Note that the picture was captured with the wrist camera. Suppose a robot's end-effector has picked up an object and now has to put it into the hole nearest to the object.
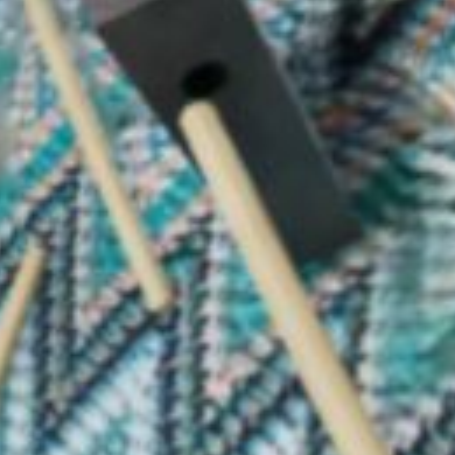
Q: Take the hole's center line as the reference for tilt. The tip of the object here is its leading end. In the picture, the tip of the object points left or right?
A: left
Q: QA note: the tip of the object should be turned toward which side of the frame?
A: Right
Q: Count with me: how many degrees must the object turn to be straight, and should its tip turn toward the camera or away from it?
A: 10 degrees, away from the camera.
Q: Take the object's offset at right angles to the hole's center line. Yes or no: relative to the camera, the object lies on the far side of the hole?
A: No
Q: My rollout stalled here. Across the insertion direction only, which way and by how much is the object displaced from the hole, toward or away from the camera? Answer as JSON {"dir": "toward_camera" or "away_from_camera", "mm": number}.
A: {"dir": "toward_camera", "mm": 2.1}
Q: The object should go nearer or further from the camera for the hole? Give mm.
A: Further, 2.1 mm.
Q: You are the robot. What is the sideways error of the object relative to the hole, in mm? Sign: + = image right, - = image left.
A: -3.4 mm
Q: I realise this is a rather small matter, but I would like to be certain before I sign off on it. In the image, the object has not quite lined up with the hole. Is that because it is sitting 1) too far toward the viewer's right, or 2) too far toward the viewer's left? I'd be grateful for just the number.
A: 2
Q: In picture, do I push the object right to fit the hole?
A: Yes
